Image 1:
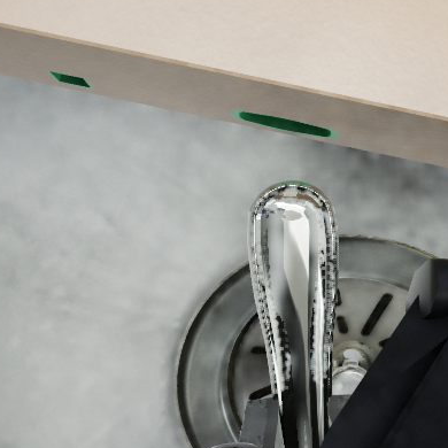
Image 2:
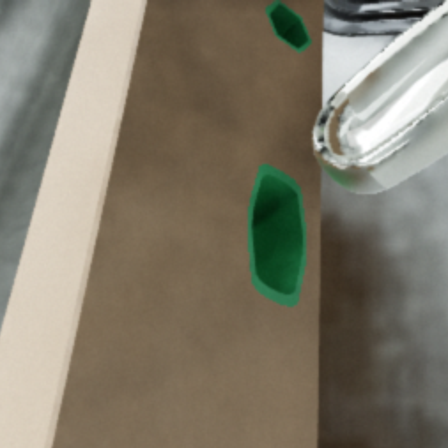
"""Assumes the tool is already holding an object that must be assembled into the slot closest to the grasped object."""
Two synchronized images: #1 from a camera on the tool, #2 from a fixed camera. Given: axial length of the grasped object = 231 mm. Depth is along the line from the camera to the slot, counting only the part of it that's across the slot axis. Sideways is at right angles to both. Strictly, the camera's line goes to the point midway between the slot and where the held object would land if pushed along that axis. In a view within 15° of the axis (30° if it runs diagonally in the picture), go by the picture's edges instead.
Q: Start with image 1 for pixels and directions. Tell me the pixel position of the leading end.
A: [289, 180]
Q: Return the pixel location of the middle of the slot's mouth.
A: [285, 124]
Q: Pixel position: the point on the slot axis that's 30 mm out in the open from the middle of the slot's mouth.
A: [259, 250]
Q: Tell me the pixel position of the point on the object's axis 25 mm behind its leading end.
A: [295, 288]
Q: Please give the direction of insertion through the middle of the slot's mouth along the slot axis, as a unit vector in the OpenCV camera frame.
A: [0.19, -0.98, 0.10]
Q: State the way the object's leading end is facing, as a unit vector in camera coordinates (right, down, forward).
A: [-0.05, -1.00, -0.08]
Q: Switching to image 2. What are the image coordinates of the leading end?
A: [324, 166]
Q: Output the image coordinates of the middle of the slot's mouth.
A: [278, 232]
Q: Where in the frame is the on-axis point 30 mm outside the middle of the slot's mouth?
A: [435, 128]
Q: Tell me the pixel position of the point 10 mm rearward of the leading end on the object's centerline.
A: [382, 122]
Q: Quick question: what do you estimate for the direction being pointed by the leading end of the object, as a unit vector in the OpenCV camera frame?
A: [-0.70, 0.49, 0.53]
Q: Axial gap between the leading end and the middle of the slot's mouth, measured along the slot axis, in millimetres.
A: 13.0 mm
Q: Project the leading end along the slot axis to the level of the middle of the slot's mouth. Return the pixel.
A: [266, 207]
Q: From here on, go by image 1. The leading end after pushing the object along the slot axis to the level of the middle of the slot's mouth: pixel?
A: [300, 125]
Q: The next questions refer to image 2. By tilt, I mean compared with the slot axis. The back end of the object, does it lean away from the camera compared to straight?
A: Yes
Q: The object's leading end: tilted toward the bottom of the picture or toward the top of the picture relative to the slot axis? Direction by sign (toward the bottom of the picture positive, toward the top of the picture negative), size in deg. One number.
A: +2
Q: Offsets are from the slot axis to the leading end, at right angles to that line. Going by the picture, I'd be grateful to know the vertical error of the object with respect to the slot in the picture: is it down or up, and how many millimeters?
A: Up, 4.4 mm
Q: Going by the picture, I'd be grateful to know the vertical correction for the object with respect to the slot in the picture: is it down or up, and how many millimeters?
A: Down, 4.4 mm
